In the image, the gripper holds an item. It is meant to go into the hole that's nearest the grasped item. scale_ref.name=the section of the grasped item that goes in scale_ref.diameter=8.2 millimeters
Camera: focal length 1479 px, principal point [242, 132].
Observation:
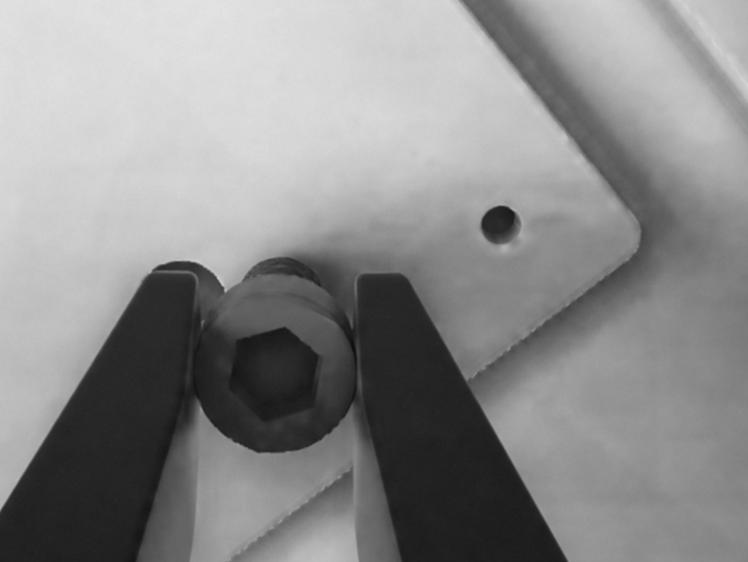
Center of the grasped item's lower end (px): [280, 298]
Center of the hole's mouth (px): [181, 305]
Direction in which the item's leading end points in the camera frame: [0.04, -0.10, 0.99]
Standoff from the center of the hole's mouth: 0 mm
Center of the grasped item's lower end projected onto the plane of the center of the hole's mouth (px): [280, 296]
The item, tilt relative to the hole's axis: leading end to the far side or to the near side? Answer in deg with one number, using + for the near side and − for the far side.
-4
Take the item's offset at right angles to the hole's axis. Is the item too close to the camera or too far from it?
Too close
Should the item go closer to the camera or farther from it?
Farther
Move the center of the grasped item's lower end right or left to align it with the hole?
Left
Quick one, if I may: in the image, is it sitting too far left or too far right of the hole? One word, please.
right
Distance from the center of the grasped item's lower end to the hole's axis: 10 mm
